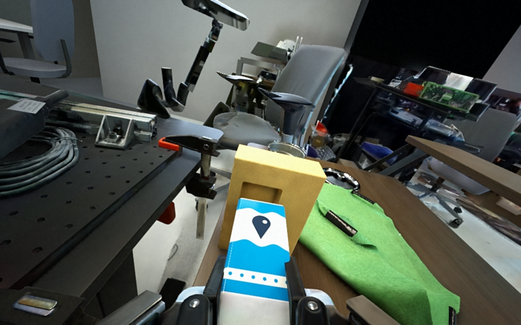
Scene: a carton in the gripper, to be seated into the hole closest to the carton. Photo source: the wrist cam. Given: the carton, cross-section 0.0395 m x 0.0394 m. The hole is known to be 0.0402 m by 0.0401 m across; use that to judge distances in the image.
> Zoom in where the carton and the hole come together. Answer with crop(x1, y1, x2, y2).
crop(140, 95, 370, 325)
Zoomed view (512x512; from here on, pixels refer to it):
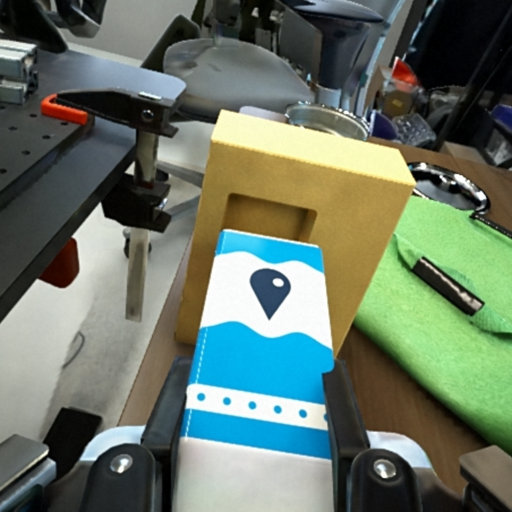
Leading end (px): (262, 272)
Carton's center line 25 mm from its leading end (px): (259, 323)
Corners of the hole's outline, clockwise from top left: (229, 191), (319, 210), (295, 277), (213, 261)
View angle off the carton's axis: 43°
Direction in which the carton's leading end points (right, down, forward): [0.04, -0.45, 0.89]
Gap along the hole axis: 25 mm
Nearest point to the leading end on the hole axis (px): (261, 275)
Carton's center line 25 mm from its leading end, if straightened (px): (259, 323)
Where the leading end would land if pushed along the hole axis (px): (265, 234)
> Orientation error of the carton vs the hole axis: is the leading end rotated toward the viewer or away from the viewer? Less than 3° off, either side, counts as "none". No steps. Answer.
none
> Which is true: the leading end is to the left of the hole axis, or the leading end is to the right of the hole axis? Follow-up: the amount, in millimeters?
0 mm
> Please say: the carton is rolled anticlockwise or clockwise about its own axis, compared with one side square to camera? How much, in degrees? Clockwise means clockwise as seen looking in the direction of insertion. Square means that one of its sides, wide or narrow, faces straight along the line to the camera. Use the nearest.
7° clockwise
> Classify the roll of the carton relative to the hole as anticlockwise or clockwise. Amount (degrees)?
3° anticlockwise
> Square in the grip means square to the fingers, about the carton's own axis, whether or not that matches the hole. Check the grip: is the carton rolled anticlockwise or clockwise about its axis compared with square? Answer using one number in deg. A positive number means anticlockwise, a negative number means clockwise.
-10
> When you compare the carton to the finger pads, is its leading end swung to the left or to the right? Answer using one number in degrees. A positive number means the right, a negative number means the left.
1
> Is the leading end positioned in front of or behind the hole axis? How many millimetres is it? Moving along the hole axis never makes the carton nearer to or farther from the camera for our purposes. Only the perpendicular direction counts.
2 mm in front
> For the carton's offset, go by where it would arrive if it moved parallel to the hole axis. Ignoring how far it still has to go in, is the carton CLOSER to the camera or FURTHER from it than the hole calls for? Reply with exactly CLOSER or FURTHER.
CLOSER
